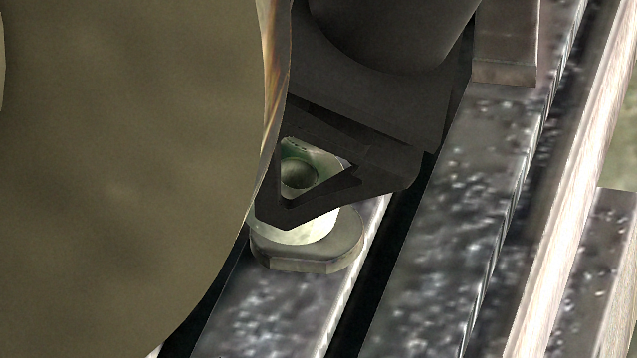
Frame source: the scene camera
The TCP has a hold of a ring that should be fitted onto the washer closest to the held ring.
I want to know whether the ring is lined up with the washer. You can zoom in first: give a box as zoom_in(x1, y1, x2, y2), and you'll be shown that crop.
zoom_in(160, 98, 420, 358)
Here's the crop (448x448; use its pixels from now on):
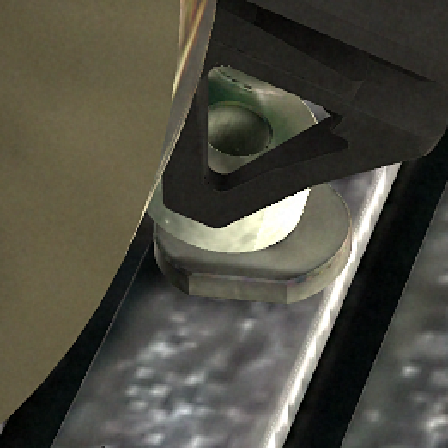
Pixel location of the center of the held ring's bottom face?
[218, 188]
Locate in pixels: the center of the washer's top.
[252, 223]
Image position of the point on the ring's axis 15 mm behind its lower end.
[231, 145]
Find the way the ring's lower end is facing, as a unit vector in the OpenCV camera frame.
[-0.19, 0.67, 0.71]
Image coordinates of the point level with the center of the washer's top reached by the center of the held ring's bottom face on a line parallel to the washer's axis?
[220, 217]
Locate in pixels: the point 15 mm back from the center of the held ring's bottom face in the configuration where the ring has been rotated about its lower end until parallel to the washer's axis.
[216, 137]
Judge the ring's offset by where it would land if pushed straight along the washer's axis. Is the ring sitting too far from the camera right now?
Yes
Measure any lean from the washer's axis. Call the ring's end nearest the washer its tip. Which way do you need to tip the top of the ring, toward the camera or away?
away
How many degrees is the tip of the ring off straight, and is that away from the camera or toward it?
10°, away from the camera
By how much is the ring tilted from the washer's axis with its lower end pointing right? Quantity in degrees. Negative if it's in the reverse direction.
-13
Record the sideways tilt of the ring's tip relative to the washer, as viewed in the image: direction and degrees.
Left, 13°
